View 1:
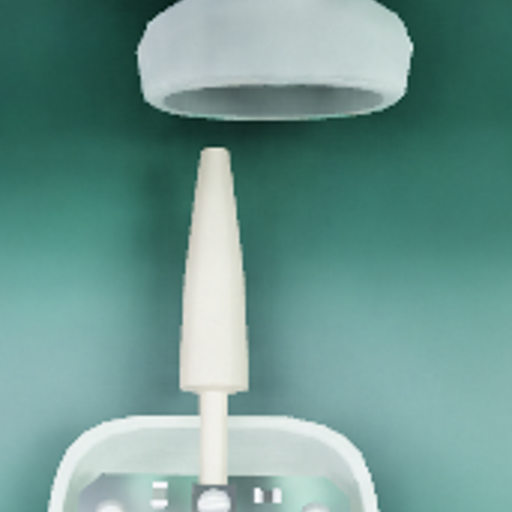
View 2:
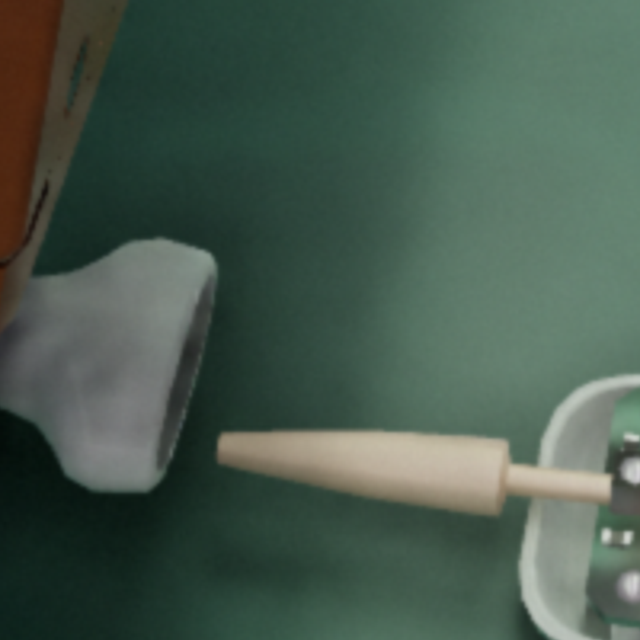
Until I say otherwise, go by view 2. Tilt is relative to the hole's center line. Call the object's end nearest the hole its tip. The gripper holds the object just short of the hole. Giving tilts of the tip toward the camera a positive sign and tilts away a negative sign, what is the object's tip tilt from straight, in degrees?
-3°

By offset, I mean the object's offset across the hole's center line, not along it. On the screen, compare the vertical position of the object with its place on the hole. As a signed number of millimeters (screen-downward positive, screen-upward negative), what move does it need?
-6.1 mm

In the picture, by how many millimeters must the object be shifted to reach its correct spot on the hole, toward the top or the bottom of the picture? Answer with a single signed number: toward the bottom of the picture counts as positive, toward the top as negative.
-6.1 mm

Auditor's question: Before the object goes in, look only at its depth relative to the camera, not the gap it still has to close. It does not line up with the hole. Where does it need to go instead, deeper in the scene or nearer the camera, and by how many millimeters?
Deeper in the scene, 1.6 mm

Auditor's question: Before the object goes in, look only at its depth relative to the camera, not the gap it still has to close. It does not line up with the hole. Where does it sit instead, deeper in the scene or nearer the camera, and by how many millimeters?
Nearer the camera, 1.6 mm

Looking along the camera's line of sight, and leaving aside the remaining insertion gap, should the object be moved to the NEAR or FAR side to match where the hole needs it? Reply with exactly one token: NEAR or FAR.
FAR

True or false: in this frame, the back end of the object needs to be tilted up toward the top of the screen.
False
